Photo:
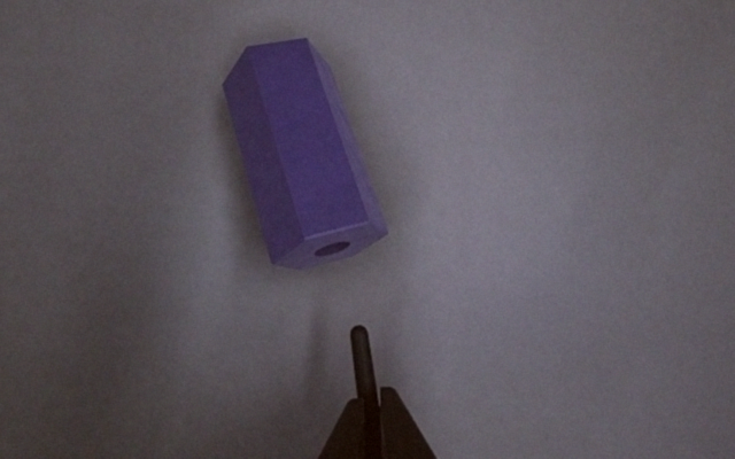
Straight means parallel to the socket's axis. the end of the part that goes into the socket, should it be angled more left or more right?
left
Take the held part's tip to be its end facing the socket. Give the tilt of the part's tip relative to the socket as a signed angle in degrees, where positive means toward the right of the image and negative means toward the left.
+9.4°
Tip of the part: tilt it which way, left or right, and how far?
9.4° to the left
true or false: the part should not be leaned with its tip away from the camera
false
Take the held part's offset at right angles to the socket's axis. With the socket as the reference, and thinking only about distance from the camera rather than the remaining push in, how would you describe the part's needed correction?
Closer to the camera
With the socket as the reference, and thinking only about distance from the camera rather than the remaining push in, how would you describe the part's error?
Further from the camera than the target
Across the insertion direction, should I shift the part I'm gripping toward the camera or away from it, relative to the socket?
I should shift it toward the camera.
